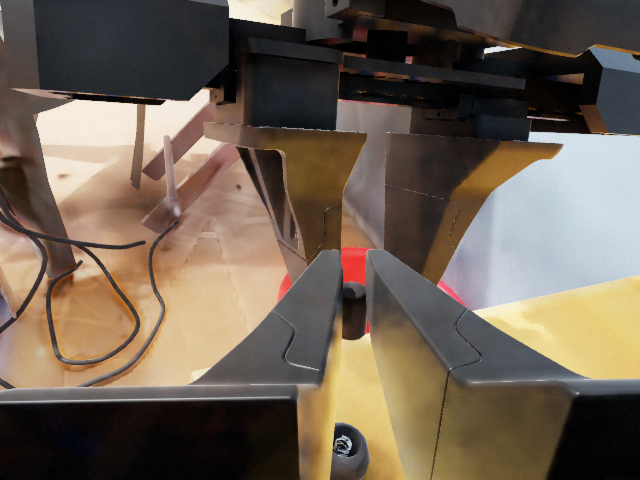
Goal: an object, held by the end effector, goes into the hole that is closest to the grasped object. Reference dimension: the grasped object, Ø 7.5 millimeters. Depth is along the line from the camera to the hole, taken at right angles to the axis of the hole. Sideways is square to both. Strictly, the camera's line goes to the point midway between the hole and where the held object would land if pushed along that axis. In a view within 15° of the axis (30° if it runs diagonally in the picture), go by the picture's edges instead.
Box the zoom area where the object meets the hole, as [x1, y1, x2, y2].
[220, 230, 470, 480]
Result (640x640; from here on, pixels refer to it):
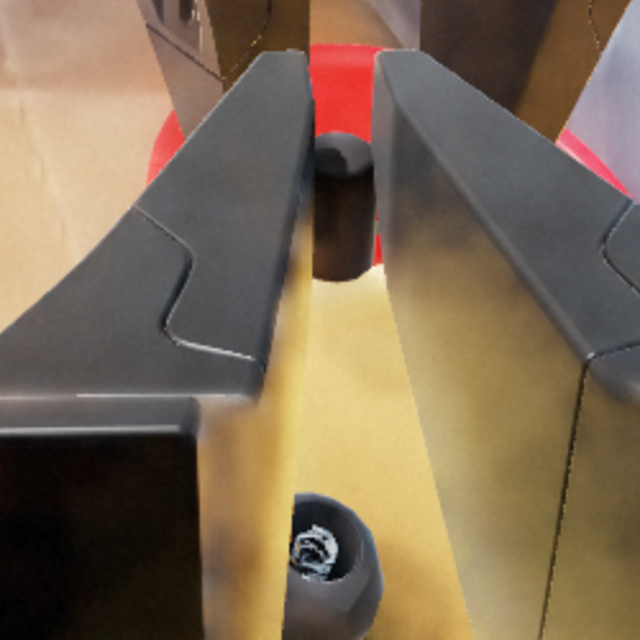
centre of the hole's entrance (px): [320, 540]
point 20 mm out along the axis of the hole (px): [366, 432]
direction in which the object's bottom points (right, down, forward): [0.00, 0.88, 0.47]
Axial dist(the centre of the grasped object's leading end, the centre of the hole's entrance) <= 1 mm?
no
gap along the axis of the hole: 36 mm
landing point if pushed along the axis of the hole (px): [260, 469]
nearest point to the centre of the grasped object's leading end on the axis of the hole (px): [409, 332]
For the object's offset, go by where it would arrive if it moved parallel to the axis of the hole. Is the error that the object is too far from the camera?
Yes
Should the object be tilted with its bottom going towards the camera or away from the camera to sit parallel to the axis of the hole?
away
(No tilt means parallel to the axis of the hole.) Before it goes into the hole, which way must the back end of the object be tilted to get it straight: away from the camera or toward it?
The back end must be tilted 3° toward the camera.
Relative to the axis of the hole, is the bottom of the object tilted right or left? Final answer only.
right
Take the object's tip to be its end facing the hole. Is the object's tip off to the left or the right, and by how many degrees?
The right, 14°
